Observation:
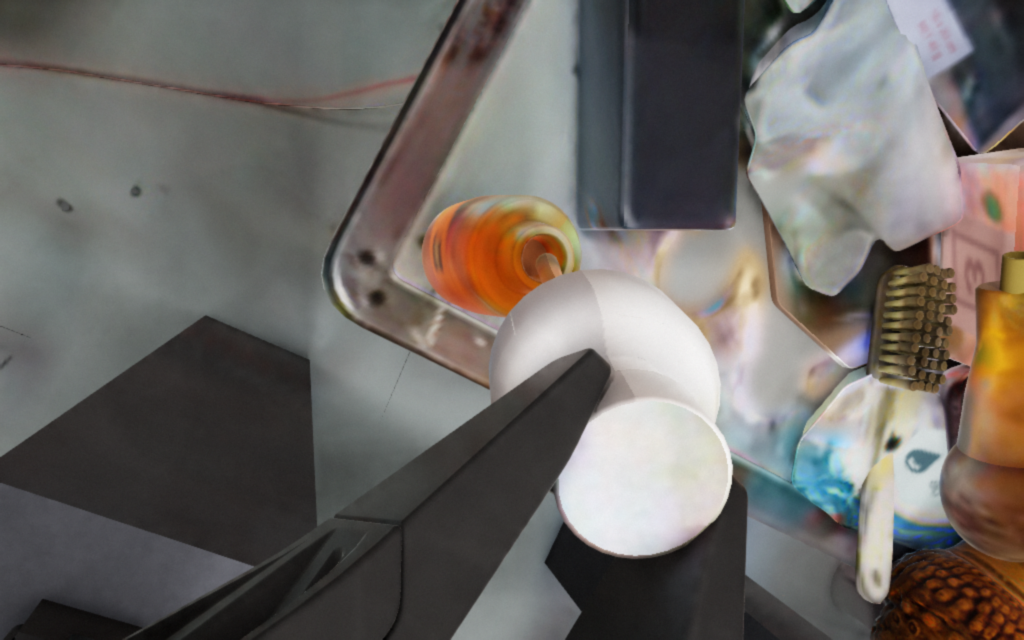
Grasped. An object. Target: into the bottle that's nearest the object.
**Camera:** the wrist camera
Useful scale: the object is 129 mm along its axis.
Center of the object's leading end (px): [546, 263]
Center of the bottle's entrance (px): [544, 258]
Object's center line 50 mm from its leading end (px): [566, 305]
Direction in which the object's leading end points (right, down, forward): [-0.05, -0.27, 0.96]
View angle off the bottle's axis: 19 deg
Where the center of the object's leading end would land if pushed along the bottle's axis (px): [539, 263]
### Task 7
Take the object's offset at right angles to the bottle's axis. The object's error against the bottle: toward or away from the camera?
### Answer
Toward
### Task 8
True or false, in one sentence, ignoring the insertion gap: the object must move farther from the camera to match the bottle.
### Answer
True, it must move farther from the camera.
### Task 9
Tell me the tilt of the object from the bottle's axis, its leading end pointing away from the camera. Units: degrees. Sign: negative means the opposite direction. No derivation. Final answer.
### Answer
+13
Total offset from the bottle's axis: 2 mm
